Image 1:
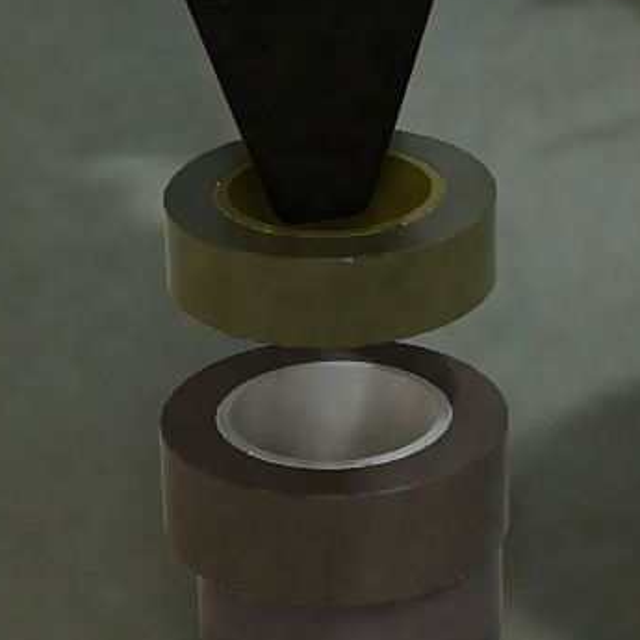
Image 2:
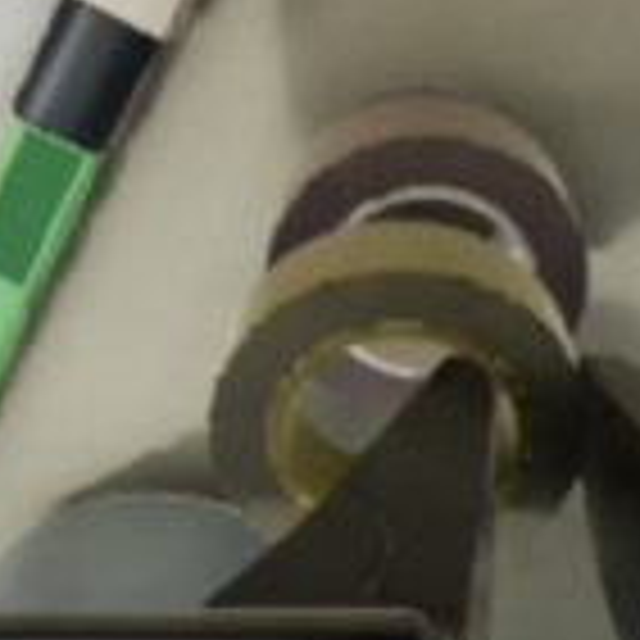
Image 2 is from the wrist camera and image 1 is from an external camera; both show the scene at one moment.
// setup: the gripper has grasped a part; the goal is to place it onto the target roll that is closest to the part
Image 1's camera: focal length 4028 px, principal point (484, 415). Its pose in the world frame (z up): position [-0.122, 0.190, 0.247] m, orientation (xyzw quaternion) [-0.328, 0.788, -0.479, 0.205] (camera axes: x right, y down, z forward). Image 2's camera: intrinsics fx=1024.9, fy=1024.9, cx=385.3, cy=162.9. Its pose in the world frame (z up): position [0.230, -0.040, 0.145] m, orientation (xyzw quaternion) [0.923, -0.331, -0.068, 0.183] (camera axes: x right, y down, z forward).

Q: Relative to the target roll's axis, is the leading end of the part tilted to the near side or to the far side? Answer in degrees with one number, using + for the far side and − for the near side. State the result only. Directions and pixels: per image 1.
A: 0
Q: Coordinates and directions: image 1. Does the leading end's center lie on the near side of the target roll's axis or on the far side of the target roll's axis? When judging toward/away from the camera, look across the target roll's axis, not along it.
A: near side
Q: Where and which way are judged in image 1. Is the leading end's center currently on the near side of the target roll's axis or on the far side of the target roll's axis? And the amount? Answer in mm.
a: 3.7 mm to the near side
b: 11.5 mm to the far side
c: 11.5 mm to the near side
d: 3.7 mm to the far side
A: a
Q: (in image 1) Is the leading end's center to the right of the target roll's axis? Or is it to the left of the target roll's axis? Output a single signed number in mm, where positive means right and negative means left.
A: 0.4
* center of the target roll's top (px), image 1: (333, 412)
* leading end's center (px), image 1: (333, 277)
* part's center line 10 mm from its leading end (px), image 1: (330, 197)
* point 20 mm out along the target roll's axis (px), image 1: (329, 258)
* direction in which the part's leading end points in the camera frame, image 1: [0.02, 0.89, 0.45]
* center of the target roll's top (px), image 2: (426, 287)
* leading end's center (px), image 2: (398, 375)
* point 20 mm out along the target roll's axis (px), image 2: (432, 377)
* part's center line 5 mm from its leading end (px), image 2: (398, 402)
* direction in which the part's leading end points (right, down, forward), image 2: [0.00, -0.37, 0.93]
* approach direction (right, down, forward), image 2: [0.00, -0.38, 0.92]
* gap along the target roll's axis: 19.3 mm
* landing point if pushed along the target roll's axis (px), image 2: (396, 288)
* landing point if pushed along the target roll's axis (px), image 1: (337, 427)
